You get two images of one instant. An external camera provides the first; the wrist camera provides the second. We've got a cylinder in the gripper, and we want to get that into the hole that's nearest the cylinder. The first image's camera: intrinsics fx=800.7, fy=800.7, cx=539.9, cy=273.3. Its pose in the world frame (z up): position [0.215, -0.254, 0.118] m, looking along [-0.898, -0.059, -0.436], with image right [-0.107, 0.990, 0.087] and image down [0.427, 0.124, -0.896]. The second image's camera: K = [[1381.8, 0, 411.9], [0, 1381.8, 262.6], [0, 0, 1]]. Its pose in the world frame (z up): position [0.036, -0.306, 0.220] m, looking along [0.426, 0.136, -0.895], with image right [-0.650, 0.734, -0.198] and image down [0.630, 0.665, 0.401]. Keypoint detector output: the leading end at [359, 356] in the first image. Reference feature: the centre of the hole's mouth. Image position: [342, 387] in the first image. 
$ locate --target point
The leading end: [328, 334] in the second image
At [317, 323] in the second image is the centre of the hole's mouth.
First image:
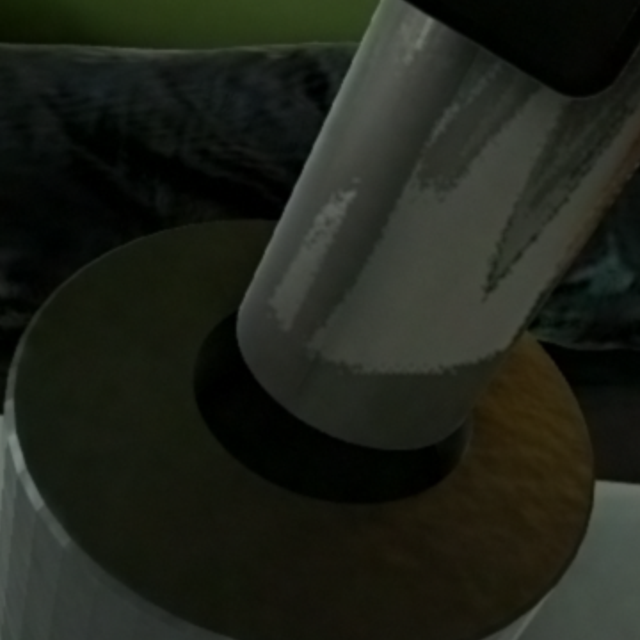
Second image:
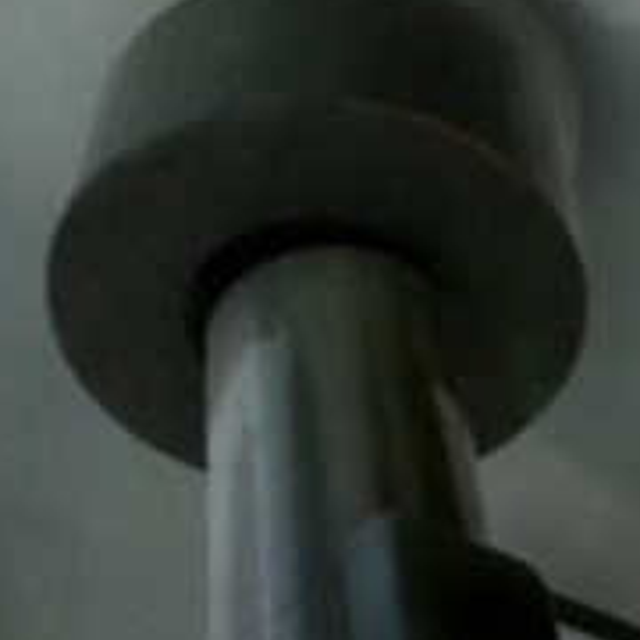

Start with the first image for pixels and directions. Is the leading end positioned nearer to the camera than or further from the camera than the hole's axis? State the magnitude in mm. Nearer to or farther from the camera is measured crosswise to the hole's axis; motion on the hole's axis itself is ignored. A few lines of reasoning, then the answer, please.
The first image: leading end at [359, 356], hole at [342, 387]
The second image: leading end at [328, 334], hole at [317, 323]
Let g be the gap along the axis, d the offset away from the first image's camera, and s the offset to the right in the first image
s ≈ 0.5 mm
In the first image it looks 4.4 mm out along the axis: 0.72 g + 0.69 d = 4.4
In the second image it looks 1.4 mm out along the axis: 0.69 g - 0.63 d + 0.35 s = 1.4
Solving: g = 3.9 mm, d = 2.3 mm
So: 2.3 mm further
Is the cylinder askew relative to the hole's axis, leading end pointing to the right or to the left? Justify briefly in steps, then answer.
Leading end at [359, 356]
30 mm back along its center line: [464, 171]
If it were straight, that would be at [435, 165]
The difference has a component of 29.5 px to the right
At about 8.94 px/mm, that's 29.5 / 8.94 = 3.3 mm
Its rear end leans asin(3.3 / 30) = 6° that way, so its leading end points to the left
So: left
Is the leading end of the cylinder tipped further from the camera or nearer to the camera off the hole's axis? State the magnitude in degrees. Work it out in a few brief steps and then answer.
If it were straight, the cylinder would be seen about 49° from end-on
It's seen about 53° from end-on
Its rear end leans 53 - 49 = 4° further from the camera, so its leading end points nearer to the camera
So: 4 deg nearer
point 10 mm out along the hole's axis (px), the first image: [364, 331]
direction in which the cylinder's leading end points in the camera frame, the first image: [-0.50, 0.75, 0.44]
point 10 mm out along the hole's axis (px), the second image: [313, 375]
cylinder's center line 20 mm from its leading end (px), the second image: [340, 448]
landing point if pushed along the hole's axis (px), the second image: [329, 314]
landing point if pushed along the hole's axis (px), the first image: [351, 377]
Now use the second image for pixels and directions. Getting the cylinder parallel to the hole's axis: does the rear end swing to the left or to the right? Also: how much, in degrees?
7 deg left
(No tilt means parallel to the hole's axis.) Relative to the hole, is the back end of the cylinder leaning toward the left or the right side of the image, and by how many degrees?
Toward the right side, 7 degrees
